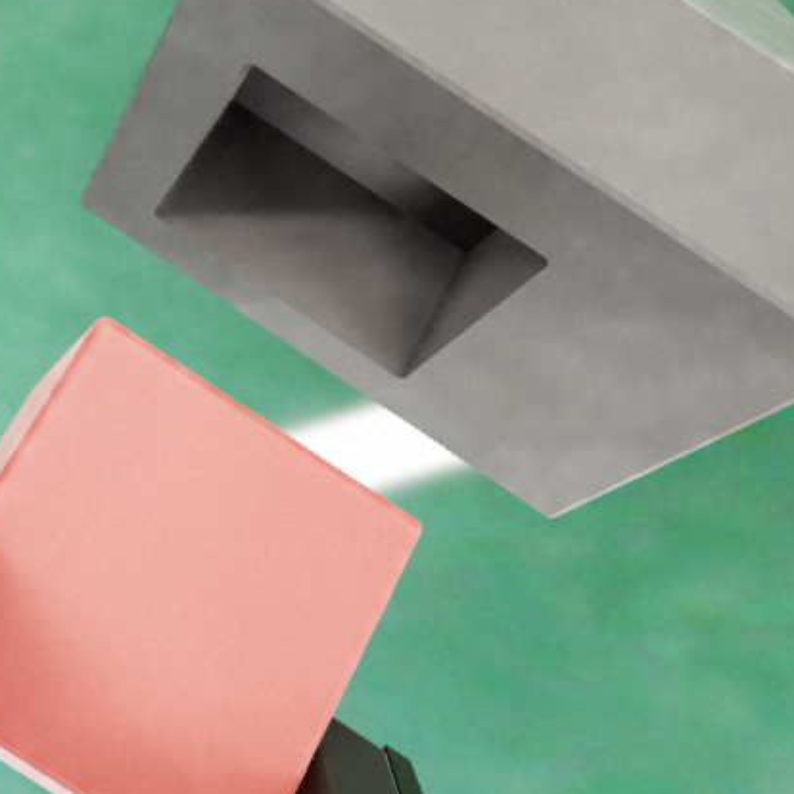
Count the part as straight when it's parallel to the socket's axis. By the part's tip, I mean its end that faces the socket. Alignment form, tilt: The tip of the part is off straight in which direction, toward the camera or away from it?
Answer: The tip is off straight by 8° toward the camera.

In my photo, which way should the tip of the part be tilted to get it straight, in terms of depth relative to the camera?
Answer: Away from the camera

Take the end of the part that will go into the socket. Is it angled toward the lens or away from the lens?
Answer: Toward the lens
